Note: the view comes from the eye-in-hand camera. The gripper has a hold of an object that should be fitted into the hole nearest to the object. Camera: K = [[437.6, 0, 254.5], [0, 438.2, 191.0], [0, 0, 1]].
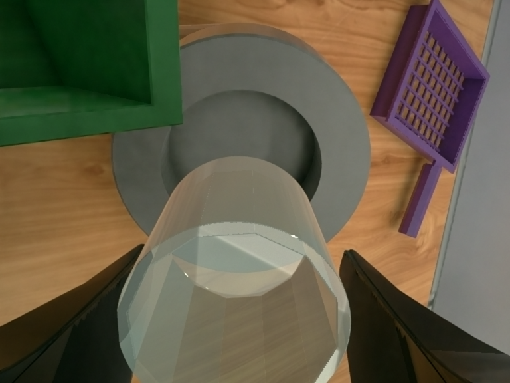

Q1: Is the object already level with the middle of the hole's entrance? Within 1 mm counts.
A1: no
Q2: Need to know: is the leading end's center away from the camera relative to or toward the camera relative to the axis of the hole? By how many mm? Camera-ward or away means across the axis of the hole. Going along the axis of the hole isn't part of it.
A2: away, 21 mm
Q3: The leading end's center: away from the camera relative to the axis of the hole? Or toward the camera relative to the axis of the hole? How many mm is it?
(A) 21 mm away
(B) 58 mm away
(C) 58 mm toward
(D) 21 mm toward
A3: A
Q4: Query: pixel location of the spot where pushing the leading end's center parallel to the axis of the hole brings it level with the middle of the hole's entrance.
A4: [239, 214]
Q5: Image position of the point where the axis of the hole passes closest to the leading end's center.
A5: [241, 182]
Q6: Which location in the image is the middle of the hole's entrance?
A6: [241, 169]
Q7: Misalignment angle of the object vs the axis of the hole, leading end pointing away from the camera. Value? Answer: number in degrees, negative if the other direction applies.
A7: 9
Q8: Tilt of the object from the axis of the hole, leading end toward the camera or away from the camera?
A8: away
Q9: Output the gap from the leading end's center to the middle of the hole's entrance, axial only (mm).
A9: 11 mm
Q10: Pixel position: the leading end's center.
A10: [239, 229]
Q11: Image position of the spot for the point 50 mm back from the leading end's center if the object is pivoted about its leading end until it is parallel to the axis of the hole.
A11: [236, 319]
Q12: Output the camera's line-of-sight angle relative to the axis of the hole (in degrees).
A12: 25°
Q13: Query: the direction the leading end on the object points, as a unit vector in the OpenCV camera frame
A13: [-0.02, -0.31, 0.95]
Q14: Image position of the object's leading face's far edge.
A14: [237, 295]
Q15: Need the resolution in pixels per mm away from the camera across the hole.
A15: 2.3
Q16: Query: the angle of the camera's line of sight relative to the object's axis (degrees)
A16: 23°
